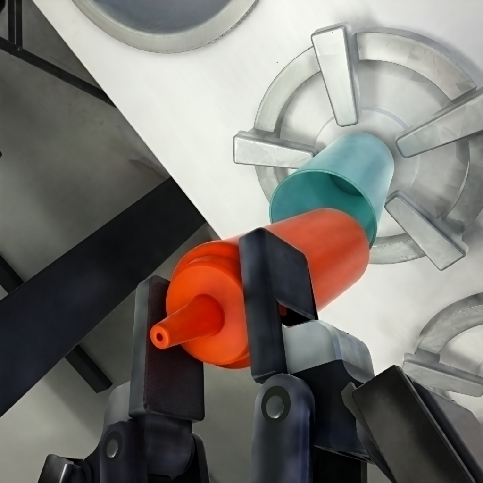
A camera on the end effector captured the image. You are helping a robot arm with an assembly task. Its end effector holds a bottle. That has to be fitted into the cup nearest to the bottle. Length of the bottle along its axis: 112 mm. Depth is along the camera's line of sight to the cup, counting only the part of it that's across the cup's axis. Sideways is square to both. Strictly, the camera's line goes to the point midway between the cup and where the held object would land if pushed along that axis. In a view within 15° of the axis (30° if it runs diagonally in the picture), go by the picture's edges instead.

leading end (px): (328, 249)
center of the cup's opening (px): (320, 221)
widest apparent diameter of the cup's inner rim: 106 px
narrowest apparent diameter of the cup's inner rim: 90 px
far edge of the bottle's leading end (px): (305, 280)
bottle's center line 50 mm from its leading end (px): (277, 276)
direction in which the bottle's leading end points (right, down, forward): [0.48, -0.16, 0.86]
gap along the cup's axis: 12 mm
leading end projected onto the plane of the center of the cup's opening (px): (336, 235)
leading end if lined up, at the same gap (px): (311, 235)
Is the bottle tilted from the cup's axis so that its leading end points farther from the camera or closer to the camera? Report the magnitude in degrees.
farther, 16°
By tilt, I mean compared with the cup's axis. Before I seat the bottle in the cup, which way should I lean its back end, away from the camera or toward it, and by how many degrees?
Away from the camera, by 16 degrees.
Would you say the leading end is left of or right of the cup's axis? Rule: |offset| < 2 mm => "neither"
right
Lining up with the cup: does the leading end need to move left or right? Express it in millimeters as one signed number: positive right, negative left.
-9
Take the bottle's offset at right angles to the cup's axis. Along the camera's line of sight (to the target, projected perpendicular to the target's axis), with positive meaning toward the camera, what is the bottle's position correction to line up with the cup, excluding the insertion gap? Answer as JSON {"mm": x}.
{"mm": 2}
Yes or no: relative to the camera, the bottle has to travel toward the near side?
Yes
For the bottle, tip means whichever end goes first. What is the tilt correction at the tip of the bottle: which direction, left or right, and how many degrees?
Left, 12°
